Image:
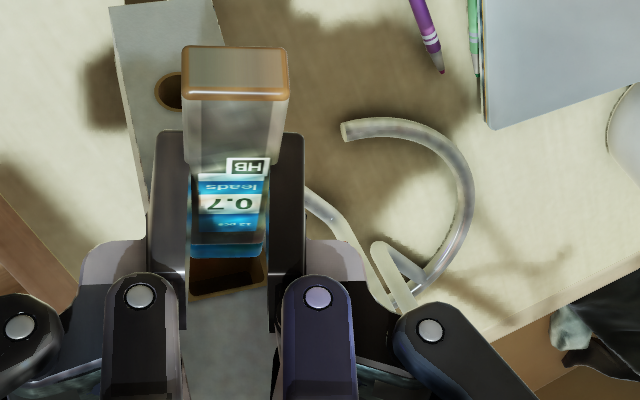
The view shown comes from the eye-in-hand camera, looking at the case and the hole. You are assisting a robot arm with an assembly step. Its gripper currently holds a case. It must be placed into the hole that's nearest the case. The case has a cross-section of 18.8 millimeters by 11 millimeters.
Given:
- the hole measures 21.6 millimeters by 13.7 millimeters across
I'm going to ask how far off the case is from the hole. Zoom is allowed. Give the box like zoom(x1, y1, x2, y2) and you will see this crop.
zoom(20, 50, 320, 350)
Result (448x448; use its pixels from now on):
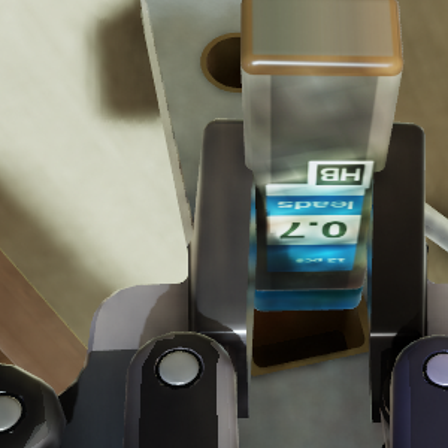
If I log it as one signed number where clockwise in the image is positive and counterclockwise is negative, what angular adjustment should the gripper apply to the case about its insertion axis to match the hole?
-11°
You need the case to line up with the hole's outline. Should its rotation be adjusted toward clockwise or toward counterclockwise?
It should be adjusted toward counterclockwise.
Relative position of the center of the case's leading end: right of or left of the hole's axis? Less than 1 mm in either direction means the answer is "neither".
neither
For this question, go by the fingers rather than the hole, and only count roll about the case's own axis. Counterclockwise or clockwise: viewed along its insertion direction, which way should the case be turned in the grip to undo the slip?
It should be turned clockwise in the grip.
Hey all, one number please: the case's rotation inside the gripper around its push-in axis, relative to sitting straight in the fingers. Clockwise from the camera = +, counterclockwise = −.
-2°
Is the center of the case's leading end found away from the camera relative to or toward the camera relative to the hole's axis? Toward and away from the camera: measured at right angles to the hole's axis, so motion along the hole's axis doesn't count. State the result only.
Toward
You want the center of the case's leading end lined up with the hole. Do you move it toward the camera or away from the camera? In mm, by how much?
Away, 1.6 mm
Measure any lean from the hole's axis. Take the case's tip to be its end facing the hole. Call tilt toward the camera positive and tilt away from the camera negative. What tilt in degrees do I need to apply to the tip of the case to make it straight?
+2°
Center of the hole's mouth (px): (303, 324)
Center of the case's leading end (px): (305, 284)
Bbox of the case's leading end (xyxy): [251, 256, 360, 314]
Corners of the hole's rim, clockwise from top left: (240, 304), (349, 282), (367, 345), (255, 369)
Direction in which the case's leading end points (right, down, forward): [-0.14, 0.46, 0.88]
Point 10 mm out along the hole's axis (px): (305, 302)
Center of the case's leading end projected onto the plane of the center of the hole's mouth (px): (301, 332)
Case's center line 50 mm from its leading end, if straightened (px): (318, 124)
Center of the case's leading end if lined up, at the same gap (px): (307, 276)
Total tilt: 2°
